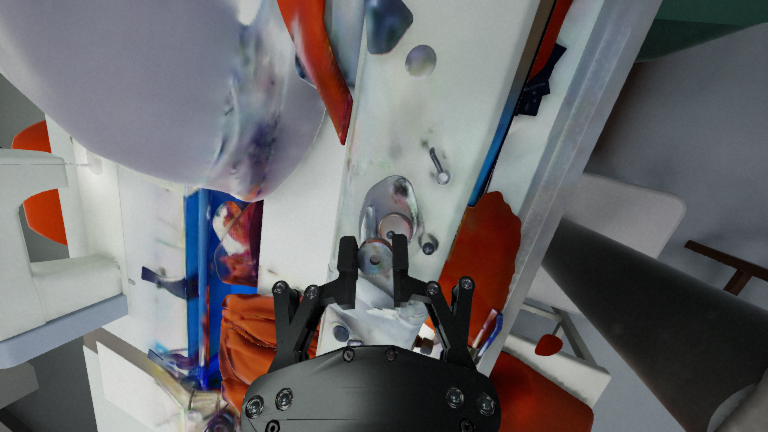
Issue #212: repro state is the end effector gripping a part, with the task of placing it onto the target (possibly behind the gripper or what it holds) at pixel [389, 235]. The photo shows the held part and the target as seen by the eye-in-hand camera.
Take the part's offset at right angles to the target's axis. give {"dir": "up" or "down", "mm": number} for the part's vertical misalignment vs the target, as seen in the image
{"dir": "down", "mm": 2}

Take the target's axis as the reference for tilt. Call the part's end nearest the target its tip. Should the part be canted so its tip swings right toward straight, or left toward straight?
Right

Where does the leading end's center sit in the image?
(376, 254)

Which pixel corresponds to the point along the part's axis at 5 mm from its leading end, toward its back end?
(375, 257)

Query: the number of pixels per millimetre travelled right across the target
1.4

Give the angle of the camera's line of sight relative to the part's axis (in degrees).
23

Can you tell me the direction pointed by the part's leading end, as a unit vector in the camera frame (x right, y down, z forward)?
[0.03, -0.22, 0.97]

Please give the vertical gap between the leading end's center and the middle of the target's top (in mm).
30

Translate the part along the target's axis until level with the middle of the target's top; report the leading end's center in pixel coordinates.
(389, 238)

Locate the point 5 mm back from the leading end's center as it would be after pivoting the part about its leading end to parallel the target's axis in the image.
(373, 257)
